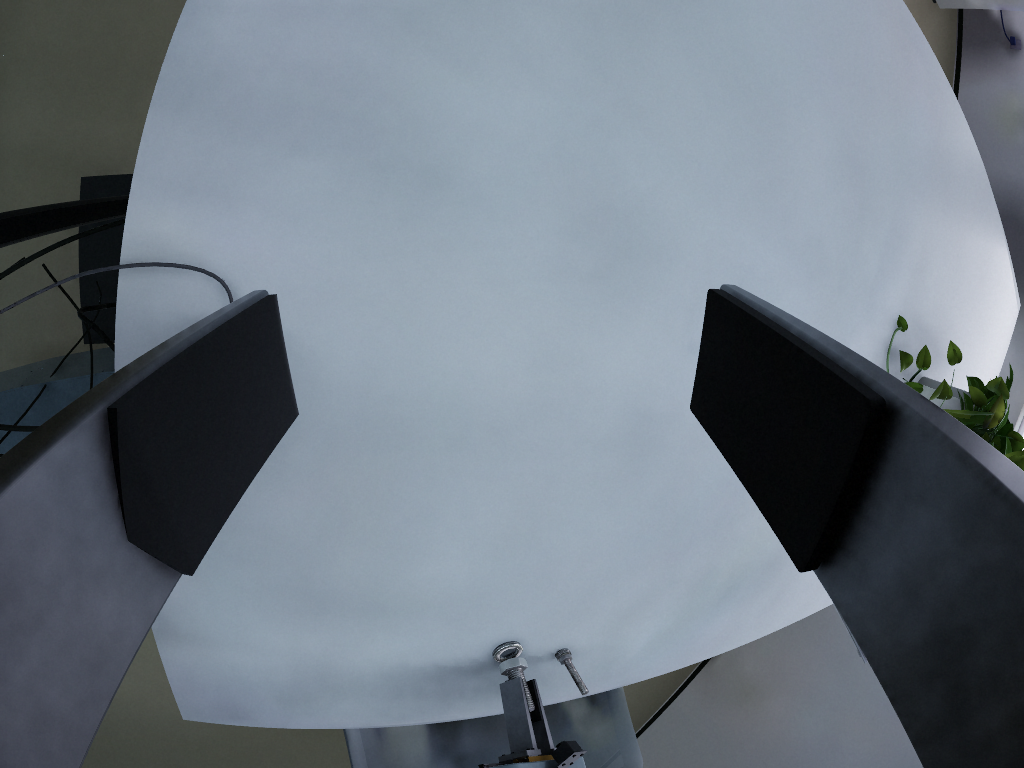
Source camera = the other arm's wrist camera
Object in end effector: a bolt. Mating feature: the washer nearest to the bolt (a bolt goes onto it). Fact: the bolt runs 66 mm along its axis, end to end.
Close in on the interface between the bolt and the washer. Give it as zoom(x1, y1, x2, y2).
zoom(460, 600, 560, 700)
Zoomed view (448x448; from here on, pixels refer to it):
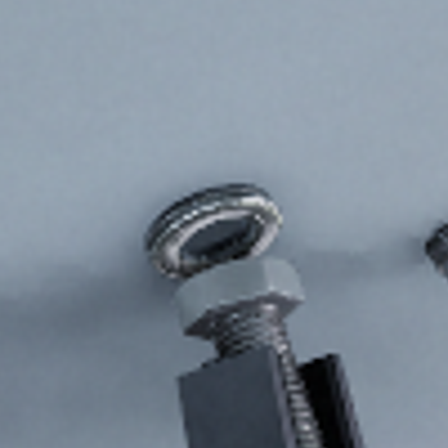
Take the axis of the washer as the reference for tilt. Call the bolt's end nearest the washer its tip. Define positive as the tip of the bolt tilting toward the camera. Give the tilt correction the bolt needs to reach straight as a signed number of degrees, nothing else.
-9
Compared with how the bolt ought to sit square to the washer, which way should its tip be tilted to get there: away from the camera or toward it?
Away from the camera
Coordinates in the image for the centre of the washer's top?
(218, 241)
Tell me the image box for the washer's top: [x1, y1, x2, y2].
[152, 199, 283, 281]
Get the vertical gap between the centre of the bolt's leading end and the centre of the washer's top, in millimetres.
3.8
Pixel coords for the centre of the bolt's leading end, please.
(231, 279)
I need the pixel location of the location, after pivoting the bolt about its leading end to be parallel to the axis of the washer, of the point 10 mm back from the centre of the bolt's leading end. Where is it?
(245, 307)
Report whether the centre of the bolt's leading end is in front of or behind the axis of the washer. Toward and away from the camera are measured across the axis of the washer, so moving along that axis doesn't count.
behind
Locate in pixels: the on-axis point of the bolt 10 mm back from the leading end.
(242, 311)
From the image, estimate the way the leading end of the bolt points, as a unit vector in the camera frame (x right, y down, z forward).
[-0.27, -0.56, 0.79]
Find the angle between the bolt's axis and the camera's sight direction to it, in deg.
70
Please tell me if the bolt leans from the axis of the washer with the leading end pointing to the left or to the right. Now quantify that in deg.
7 degrees right
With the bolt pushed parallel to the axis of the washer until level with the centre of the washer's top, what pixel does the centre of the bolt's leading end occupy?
(226, 268)
